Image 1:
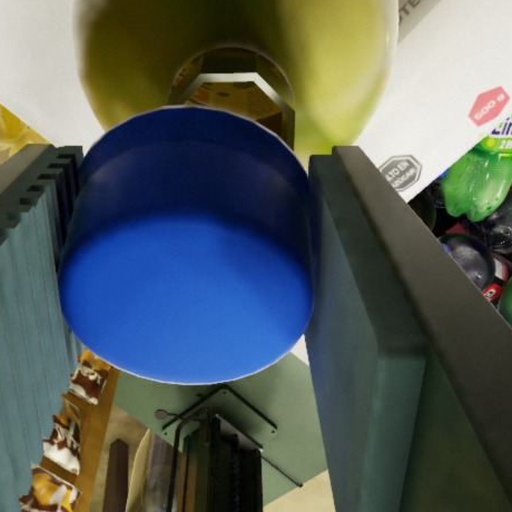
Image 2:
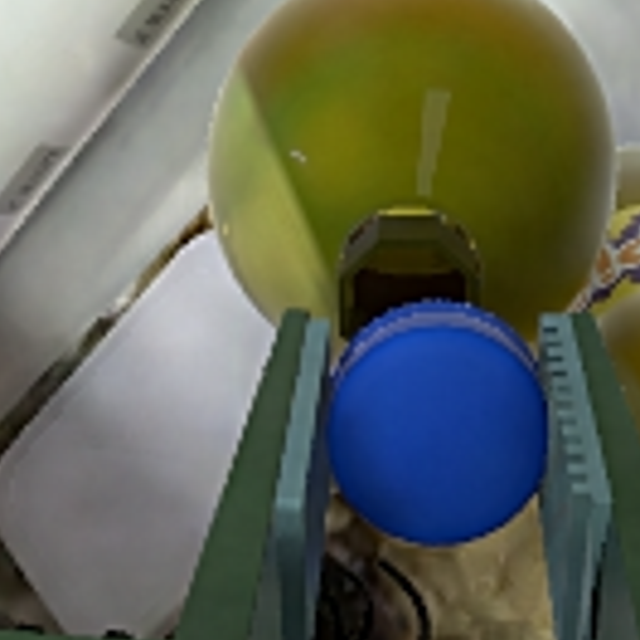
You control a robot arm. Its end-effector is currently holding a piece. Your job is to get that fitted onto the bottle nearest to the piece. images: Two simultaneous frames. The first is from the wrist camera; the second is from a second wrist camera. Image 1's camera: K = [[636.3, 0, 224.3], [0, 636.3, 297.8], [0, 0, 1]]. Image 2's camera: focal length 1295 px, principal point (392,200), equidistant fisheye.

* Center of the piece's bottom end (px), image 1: (193,211)
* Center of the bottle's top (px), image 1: (228,139)
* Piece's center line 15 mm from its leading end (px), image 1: (187,293)
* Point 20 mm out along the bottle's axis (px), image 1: (226,183)
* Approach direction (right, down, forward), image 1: [0.02, -0.55, 0.83]
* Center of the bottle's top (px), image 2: (409,307)
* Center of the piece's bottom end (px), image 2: (437,411)
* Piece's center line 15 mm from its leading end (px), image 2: (438,434)
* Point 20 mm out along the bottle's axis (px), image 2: (409,352)
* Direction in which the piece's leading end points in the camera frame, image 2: [0.02, -0.04, 1.00]
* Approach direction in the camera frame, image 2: [0.02, -0.27, 0.96]
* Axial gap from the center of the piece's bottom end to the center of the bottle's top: 36 mm
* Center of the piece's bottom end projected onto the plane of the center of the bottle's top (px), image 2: (434,322)
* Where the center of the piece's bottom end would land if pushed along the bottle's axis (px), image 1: (205,125)
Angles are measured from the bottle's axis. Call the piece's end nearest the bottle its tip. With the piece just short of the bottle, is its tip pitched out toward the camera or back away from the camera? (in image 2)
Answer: Back away from the camera
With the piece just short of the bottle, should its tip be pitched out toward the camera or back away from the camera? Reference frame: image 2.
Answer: Out toward the camera
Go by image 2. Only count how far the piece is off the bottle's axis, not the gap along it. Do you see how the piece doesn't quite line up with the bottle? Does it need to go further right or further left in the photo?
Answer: It needs to go further left.
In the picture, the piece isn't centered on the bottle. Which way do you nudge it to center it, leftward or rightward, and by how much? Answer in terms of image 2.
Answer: Leftward, 4 mm
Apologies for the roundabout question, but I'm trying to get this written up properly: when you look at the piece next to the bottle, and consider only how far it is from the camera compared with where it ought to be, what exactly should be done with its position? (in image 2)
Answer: Move it closer to the camera
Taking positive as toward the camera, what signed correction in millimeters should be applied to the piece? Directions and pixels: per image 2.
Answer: +3 mm
